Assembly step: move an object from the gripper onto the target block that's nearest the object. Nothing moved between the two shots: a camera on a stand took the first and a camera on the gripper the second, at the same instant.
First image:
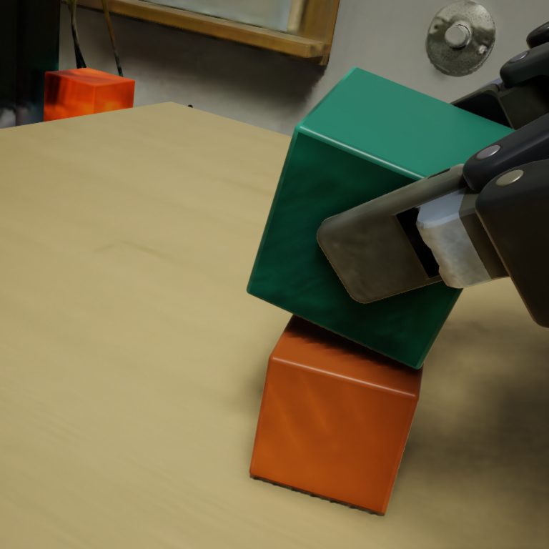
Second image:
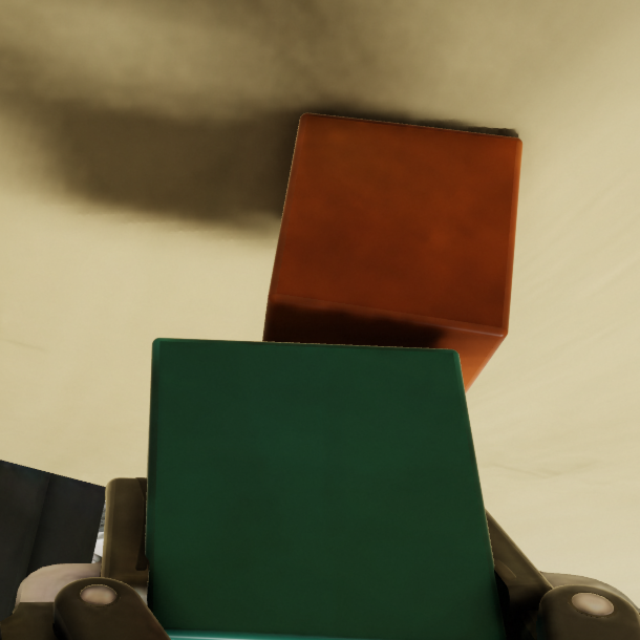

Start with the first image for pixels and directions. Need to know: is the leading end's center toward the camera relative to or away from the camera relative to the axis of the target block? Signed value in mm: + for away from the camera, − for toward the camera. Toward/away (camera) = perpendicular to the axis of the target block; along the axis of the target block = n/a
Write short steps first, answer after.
The first image: leading end at (354, 283), target block at (354, 340)
The second image: leading end at (284, 411), target block at (367, 362)
Let g be the gap along the axis, d the offset away from the first image's camera, and s the offset to the right in the first image
s ≈ -3.7 mm
In the first image it looks 15.8 mm out along the axis: 0.88 g + 0.47 d = 15.8
In the second image it looks -13.8 mm across the axis (right is positive): -1.0 d + 0.05 s = -13.8
Solving: g = 10.7 mm, d = 13.6 mm
Final answer: 13.6
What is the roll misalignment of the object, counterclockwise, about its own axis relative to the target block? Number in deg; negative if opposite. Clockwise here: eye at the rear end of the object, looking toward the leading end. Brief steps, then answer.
Across its leading end, its midline runs from (276, 249) to (434, 319)
Matched to the target block, that would run from (274, 251) to (435, 316)
So it's rolled about 3° clockwise
Final answer: -3
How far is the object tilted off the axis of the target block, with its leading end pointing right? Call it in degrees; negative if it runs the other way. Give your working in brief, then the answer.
Leading end at (354, 283)
50 mm back along its center line: (420, 127)
If it were straight, that would be at (393, 109)
The difference has a component of 30.0 px right
At about 4.03 px/mm, that's 30.0 / 4.03 = 7.4 mm
Its rear end leans asin(7.4 / 50) = 9° that way, so its leading end points left
Final answer: -9
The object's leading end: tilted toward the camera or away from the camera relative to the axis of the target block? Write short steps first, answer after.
If it were straight, the object would be seen about 66° from end-on
It's seen about 56° from end-on
Its rear end leans 66 - 56 = 10° toward the camera, so its leading end points away from the camera
Final answer: Away
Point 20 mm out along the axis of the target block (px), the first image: (370, 275)
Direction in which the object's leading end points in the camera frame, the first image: [-0.26, 0.77, 0.58]
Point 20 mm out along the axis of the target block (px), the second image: (353, 465)
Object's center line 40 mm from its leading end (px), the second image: (292, 623)
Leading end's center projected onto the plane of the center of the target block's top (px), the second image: (292, 360)
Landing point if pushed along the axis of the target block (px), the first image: (347, 316)
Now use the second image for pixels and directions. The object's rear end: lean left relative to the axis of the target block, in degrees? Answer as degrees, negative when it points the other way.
-11
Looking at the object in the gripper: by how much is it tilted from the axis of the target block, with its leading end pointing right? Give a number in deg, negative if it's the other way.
-11
